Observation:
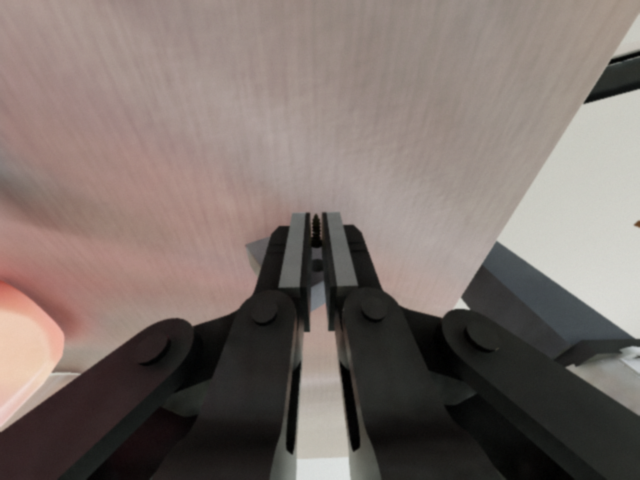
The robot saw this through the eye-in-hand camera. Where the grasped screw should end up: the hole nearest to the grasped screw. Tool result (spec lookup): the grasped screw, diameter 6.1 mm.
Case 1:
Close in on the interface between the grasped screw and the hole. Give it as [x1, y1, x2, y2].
[250, 190, 390, 330]
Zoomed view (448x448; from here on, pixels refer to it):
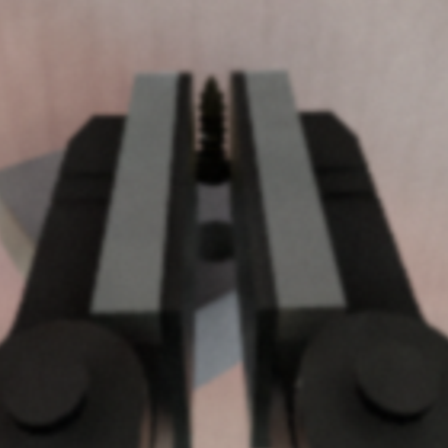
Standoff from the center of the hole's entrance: 16 mm
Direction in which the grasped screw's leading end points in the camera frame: [0.01, 0.86, 0.51]
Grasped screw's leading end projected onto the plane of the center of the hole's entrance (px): (213, 265)
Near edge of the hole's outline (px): (215, 262)
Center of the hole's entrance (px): (215, 240)
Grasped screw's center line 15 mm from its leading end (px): (211, 73)

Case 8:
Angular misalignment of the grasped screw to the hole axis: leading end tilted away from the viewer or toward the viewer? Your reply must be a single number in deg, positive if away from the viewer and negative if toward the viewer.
-3

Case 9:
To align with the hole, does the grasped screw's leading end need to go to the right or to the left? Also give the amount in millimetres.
0 mm

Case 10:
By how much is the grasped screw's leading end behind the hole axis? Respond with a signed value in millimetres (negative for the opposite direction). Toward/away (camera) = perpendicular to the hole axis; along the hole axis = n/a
-5

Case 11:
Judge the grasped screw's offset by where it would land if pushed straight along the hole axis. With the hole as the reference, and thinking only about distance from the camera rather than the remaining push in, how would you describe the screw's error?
Closer to the camera than the target
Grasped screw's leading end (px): (213, 177)
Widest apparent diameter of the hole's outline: 63 px
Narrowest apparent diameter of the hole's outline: 42 px
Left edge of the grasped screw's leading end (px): (190, 178)
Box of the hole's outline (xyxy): [183, 220, 246, 262]

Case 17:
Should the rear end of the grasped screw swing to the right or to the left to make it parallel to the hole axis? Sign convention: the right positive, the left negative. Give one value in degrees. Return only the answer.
+1
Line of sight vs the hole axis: 49°
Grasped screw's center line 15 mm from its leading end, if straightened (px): (212, 76)
